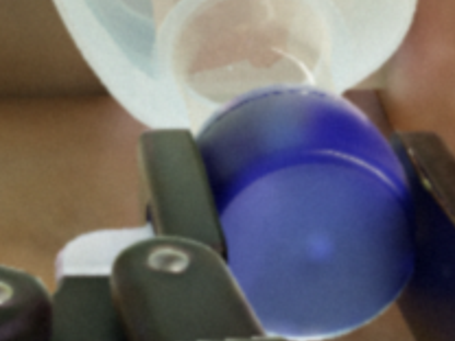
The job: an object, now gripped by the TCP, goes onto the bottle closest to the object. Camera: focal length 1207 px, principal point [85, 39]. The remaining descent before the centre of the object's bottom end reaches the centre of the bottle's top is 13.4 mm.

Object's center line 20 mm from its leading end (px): [307, 245]
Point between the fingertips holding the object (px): [283, 189]
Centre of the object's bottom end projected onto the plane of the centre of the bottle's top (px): [269, 120]
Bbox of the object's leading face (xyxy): [182, 80, 381, 257]
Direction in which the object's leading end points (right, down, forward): [-0.01, -0.37, 0.93]
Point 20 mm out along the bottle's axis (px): [285, 200]

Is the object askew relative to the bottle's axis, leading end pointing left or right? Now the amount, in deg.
Left, 2.5°
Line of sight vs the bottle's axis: 33.7°

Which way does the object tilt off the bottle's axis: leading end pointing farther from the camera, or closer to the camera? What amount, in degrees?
Farther, 6.5°

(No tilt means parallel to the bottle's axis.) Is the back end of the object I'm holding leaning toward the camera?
Yes.
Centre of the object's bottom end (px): [281, 171]
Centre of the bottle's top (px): [266, 122]
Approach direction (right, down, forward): [0.00, -0.48, 0.88]

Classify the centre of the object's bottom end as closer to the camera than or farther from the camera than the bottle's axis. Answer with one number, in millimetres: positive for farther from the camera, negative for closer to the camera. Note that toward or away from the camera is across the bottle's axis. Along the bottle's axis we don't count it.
0

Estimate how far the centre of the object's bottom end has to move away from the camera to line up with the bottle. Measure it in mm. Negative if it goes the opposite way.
0
